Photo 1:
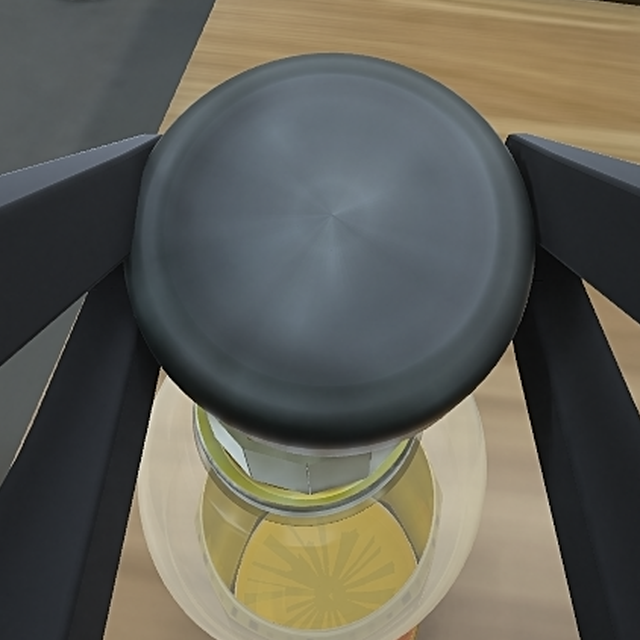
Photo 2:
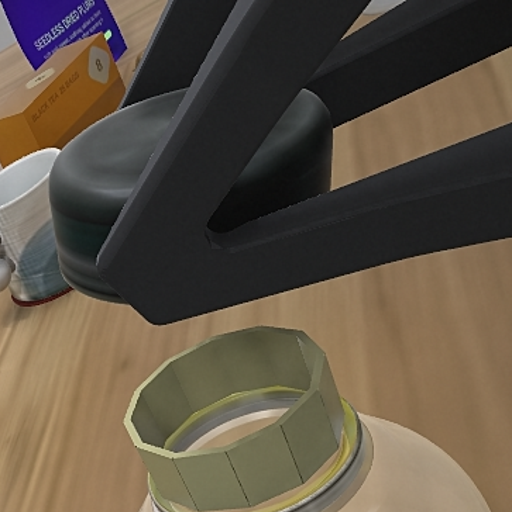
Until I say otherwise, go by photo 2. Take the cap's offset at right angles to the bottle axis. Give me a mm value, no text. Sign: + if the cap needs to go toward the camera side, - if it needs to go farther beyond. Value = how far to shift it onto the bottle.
3
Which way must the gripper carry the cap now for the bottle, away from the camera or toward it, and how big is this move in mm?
Toward the camera, 3 mm.
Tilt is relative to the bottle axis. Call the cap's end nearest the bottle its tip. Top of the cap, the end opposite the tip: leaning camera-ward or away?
Camera-ward
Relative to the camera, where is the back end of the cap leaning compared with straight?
Toward the camera
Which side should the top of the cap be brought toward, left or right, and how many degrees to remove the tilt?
Left, 16°
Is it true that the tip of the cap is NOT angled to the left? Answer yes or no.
no
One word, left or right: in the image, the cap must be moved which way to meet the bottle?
left
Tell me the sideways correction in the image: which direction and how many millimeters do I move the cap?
Left, 5 mm
